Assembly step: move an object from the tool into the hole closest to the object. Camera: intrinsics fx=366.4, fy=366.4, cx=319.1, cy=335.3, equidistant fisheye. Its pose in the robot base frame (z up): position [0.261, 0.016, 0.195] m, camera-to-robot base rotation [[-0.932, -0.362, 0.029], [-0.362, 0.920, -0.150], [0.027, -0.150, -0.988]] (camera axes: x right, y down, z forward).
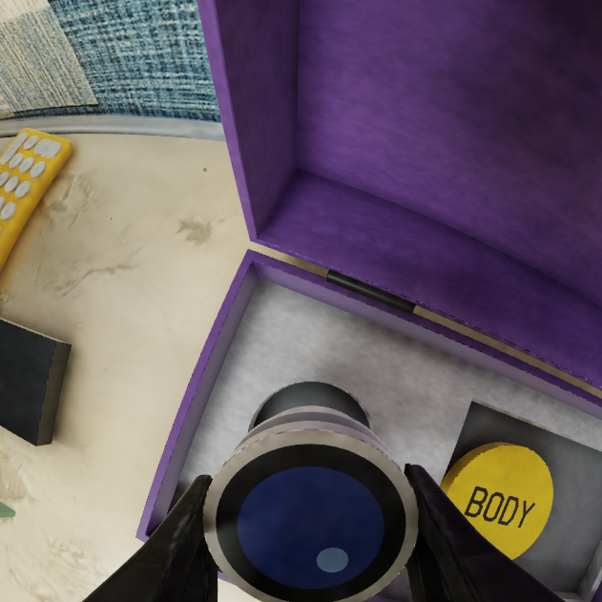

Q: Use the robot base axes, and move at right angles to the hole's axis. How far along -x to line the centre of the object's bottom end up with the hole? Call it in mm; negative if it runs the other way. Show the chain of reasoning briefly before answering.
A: Move right ≈ 0.2 mm, along [-0.93, -0.36, 0.00]
Move down in the image ≈ -5.2 mm, along [-0.36, 0.93, 0.00]
x: 0.2 × -0.93 + -5.2 × -0.36 = 1.7 mm
So: -1.7
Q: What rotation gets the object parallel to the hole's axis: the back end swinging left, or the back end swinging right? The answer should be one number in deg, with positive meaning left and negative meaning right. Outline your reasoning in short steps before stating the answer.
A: Leading end at (311, 471)
30 mm back along its center line: (311, 506)
If it were straight, that would be at (312, 493)
The difference has a component of 1.3 px left
At about 3.54 px/mm, that's 1.3 / 3.54 = 0.4 mm
Its back end leans asin(0.4 / 30) = 1° that way, so its leading end points right
So: -1
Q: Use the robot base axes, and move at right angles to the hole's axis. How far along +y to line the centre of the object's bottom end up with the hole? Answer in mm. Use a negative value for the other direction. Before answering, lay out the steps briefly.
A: Move right ≈ 0.2 mm, along [-0.93, -0.36, 0.00]
Move down in the image ≈ -5.2 mm, along [-0.36, 0.93, 0.00]
y: 0.2 × -0.36 + -5.2 × 0.93 = -4.9 mm
So: -4.9
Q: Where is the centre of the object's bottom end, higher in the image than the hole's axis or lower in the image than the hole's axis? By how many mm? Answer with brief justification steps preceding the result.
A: Leading end at (311, 471), hole at (311, 445)
Gap along the axis ≈ 28.2 mm
Pushed straight in, it lands at (311, 457)
Its miss has a component of 11.5 px down in the image
Scale that way ≈ 2.22 px/mm
Offset = 11.5 / 2.22 = 5.2 mm
So: Lower, 5.2 mm
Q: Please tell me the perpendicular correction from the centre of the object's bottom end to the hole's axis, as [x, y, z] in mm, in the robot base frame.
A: [1.7, -4.9, 0.0]
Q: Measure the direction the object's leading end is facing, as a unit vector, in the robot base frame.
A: [0.04, -0.13, -0.99]
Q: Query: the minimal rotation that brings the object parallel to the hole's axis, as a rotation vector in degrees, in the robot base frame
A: [7, 2, 0]
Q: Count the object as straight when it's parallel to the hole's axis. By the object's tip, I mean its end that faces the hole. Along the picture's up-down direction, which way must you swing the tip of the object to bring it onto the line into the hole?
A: Downward
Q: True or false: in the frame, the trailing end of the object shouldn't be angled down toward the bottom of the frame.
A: True
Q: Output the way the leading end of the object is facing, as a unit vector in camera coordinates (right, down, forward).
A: [-0.01, 0.02, 1.00]
